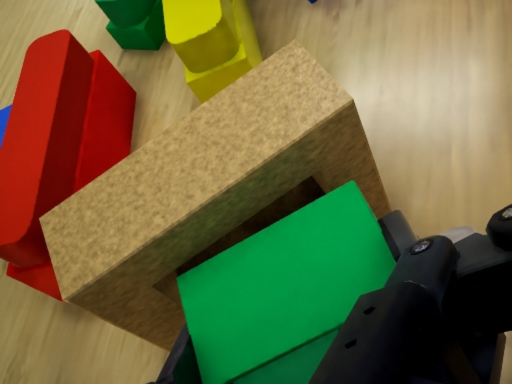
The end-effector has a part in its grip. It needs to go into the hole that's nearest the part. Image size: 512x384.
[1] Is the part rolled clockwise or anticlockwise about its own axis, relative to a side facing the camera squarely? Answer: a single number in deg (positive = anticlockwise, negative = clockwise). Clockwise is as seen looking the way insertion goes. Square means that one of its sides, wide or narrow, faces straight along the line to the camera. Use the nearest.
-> 12.9
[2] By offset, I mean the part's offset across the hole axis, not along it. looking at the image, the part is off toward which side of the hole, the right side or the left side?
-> the right side
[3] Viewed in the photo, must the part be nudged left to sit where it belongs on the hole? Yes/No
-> Yes
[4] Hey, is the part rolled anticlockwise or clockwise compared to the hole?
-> anticlockwise
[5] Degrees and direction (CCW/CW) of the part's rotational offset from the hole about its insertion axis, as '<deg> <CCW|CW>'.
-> 3.8 CCW
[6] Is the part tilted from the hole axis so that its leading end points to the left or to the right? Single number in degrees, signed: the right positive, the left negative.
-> 9.5
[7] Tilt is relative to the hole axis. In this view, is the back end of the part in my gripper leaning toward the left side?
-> Yes
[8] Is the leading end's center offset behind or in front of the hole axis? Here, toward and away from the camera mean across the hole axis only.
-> in front
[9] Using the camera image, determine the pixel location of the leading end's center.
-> (281, 250)
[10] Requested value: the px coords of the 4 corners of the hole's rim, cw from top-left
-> (150, 286), (319, 169), (343, 216), (197, 316)
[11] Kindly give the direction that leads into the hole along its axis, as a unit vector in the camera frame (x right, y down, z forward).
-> [-0.44, -0.67, 0.60]
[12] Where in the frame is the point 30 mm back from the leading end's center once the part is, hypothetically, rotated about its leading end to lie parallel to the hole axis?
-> (329, 325)
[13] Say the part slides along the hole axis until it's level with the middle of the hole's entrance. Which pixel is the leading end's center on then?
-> (269, 231)
